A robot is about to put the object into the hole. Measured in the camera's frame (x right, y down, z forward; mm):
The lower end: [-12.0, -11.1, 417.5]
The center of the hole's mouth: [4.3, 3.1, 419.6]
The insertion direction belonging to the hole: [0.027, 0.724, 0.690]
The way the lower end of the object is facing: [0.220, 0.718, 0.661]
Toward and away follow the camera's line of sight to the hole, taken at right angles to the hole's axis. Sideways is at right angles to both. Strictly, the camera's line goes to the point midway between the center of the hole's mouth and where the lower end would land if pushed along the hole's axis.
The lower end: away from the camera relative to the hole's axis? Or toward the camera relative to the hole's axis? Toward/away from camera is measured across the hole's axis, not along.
Away
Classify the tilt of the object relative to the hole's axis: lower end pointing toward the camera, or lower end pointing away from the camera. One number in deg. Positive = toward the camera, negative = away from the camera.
1
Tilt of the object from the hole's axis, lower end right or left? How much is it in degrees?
Right, 11°
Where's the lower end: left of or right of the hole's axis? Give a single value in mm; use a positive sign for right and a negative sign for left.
-15.7
